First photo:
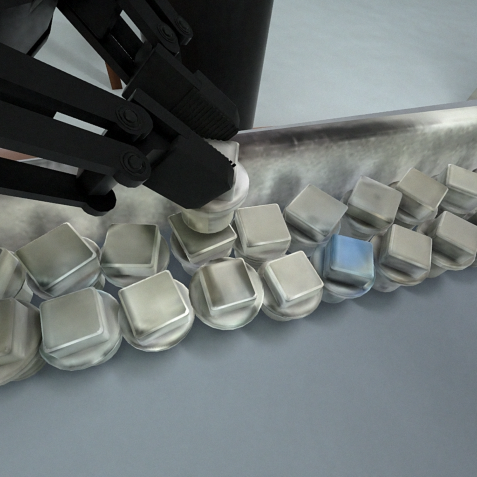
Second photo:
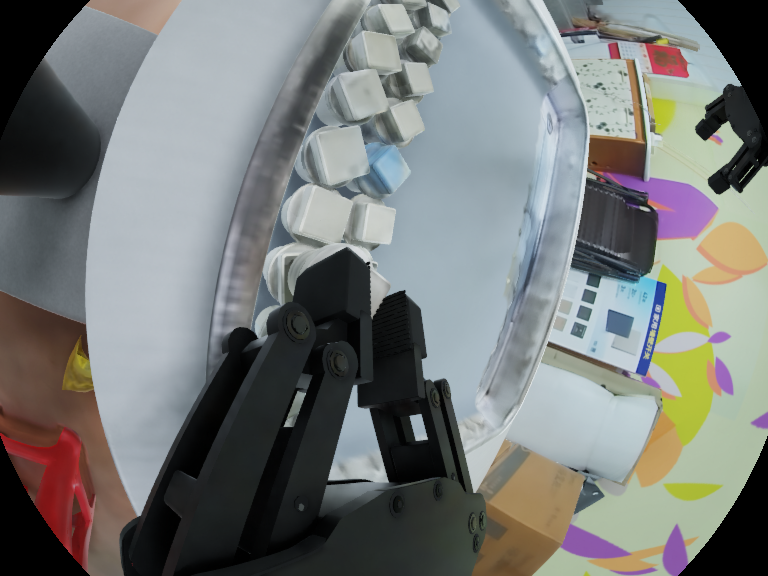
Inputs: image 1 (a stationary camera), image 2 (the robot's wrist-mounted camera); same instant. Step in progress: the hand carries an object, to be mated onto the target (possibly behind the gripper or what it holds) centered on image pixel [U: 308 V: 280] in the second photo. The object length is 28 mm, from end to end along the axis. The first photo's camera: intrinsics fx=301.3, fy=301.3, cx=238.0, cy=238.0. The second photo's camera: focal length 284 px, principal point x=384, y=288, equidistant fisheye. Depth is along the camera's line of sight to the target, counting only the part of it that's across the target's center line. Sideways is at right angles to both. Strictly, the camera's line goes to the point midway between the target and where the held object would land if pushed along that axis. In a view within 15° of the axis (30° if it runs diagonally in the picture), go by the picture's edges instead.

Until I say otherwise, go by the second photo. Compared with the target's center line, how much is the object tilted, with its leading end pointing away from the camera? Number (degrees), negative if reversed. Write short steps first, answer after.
If it were straight, the object would be seen about 30° from end-on
It's seen about 30° from end-on
Its tail end leans 30 - 30 = 0°
Final answer: 0

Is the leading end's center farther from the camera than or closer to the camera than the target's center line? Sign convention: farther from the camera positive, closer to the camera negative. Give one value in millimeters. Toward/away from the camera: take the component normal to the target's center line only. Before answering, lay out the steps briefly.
The second photo: leading end at x=312, y=276, target at x=308, y=280
The first photo: leading end at x=207, y=213, target at x=202, y=225
Let g be the gap along the axis, d the offset away from the second photo's camera, and s the offset downward in the second photo
s ≈ -2.0 mm
In the second photo it looks 0.3 mm out along the axis: 0.5 g + 0.87 d + 0.02 s = 0.3
In the first photo it looks 4.8 mm out along the axis: 0.56 g - 0.82 d + 0.02 s = 4.8
Solving: g = 5.0 mm, d = -2.5 mm
Final answer: -2.5
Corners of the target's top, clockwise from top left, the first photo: x=165, y=215, x=213, y=197, x=239, y=236, x=188, y=258
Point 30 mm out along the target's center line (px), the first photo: x=201, y=170
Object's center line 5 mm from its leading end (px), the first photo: x=207, y=205
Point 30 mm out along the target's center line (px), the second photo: x=356, y=304
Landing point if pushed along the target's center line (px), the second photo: x=305, y=273
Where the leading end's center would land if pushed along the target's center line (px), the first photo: x=207, y=220
